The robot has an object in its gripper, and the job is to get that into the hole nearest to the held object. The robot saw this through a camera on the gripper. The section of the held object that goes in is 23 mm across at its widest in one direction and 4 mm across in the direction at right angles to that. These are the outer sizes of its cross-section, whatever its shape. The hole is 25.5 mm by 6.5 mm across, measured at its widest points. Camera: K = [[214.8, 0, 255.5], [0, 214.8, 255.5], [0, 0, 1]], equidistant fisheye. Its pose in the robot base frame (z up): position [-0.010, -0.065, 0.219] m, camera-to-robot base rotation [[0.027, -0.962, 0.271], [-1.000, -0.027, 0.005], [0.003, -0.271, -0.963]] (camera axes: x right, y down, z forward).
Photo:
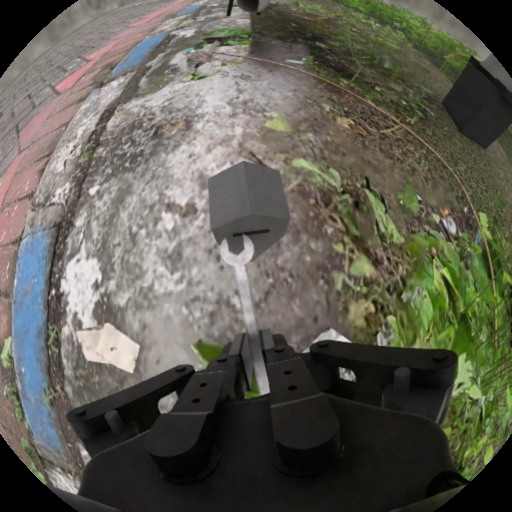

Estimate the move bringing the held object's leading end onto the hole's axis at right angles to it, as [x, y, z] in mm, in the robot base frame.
[1.9, -11.4, -2.1]

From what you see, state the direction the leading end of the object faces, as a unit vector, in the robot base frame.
[0.97, 0.22, 0.07]

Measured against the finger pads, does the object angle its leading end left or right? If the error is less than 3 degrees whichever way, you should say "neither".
neither

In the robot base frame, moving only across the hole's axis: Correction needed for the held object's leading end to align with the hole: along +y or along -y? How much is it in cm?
-y, 1.14 cm

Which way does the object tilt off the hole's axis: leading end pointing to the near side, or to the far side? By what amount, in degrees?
Near side, 4 degrees

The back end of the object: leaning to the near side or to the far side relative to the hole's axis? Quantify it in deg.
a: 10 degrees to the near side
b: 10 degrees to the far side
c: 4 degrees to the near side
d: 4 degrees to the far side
d
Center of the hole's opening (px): (251, 233)
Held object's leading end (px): (234, 235)
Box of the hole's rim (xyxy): [232, 228, 269, 237]
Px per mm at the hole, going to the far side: 0.5
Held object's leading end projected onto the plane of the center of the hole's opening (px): (234, 234)
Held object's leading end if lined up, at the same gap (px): (251, 234)
